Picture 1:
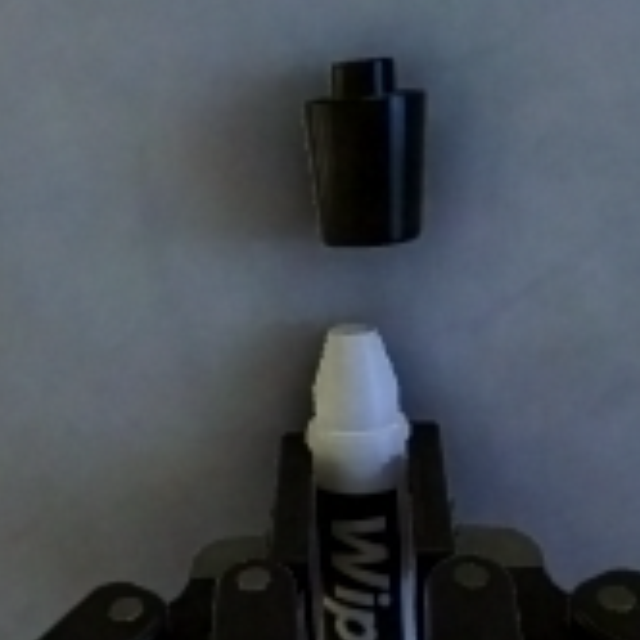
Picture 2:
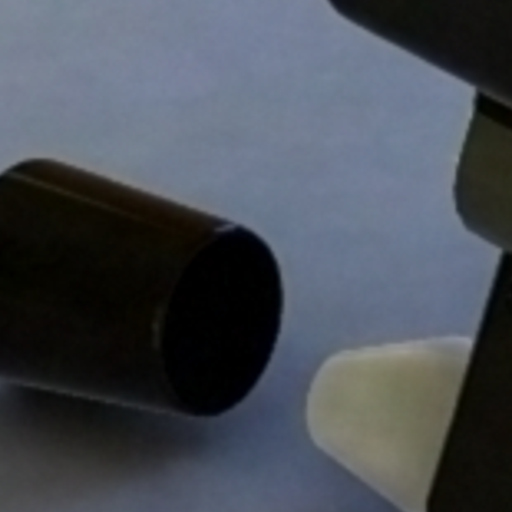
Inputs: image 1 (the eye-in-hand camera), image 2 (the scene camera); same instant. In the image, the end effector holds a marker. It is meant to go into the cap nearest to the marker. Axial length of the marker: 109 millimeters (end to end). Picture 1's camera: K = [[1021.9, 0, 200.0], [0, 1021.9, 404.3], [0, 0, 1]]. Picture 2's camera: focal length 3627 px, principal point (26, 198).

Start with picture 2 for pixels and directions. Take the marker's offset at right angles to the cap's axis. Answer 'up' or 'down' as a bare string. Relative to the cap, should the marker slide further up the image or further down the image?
up
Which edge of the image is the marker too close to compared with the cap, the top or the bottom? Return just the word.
bottom
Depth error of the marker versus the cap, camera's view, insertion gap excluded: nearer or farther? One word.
nearer
